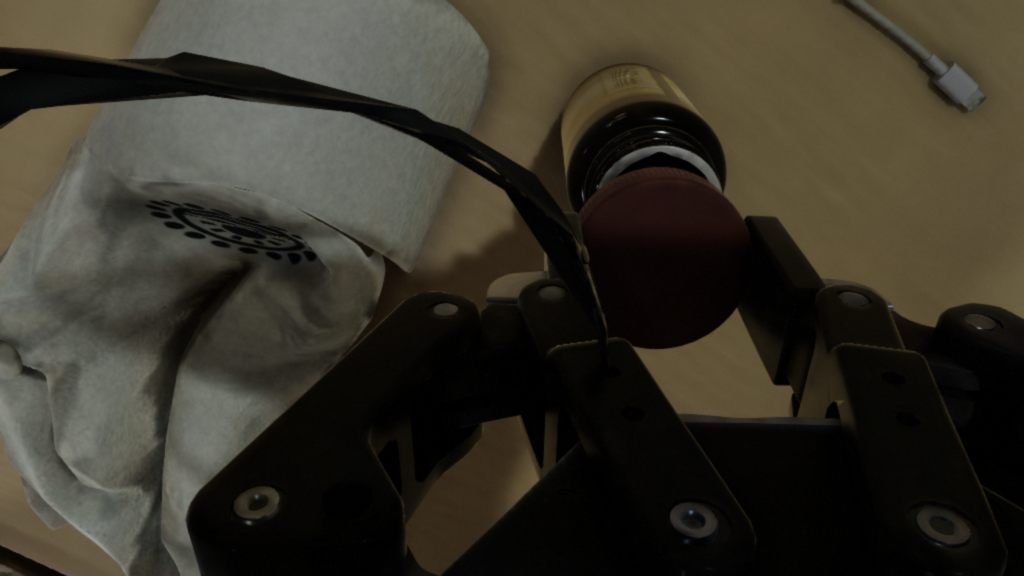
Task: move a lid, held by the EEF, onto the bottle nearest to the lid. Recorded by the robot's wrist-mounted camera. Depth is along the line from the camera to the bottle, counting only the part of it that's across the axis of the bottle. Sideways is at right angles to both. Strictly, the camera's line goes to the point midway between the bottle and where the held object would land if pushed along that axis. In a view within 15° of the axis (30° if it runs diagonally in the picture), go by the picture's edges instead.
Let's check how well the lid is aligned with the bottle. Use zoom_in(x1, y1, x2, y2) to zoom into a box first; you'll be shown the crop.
zoom_in(520, 140, 790, 410)
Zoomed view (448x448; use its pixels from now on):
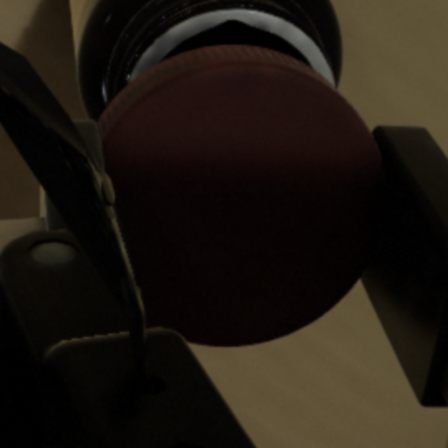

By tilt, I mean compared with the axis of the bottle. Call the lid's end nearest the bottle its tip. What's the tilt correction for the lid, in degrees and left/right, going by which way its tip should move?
3° right

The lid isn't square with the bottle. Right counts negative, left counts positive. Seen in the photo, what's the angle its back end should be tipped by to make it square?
3°

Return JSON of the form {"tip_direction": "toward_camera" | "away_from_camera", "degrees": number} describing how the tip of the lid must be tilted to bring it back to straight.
{"tip_direction": "toward_camera", "degrees": 6}

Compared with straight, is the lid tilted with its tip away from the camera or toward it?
It's tilted with its tip away from the camera.
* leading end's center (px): [222, 187]
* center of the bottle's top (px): [228, 115]
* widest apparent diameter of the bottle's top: 220 px
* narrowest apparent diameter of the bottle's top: 198 px
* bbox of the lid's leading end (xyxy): [77, 44, 368, 319]
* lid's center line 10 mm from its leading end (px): [234, 210]
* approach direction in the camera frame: [0.03, -0.46, 0.89]
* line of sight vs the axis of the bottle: 23 degrees
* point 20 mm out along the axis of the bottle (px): [247, 163]
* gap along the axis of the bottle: 28.1 mm
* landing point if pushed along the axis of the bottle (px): [197, 115]
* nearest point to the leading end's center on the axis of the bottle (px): [257, 186]
